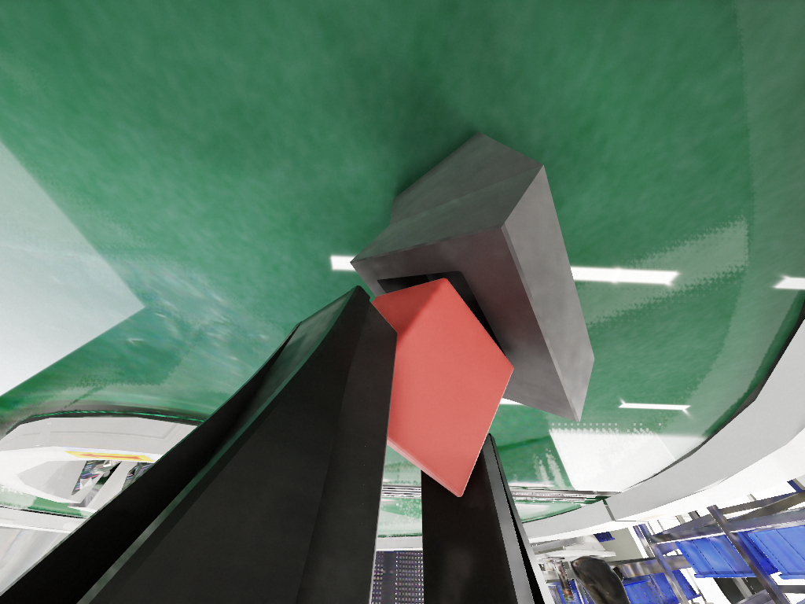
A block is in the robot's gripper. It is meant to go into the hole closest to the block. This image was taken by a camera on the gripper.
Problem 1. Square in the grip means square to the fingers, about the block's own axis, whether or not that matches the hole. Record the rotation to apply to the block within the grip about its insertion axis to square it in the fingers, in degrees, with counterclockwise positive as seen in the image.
-5°
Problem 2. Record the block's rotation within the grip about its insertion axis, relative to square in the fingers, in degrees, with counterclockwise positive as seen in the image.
+5°
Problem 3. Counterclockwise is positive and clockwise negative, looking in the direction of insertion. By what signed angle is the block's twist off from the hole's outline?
+9°
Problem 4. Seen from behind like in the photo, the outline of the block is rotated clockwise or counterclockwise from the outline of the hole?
counterclockwise
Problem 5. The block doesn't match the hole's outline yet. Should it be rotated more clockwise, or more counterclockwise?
It should be rotated more clockwise.
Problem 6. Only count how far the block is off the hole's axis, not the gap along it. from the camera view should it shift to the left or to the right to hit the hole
to the left
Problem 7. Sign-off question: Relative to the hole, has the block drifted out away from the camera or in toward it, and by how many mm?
In toward the camera, 1.7 mm
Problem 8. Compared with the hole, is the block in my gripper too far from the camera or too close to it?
It's too close to the camera.
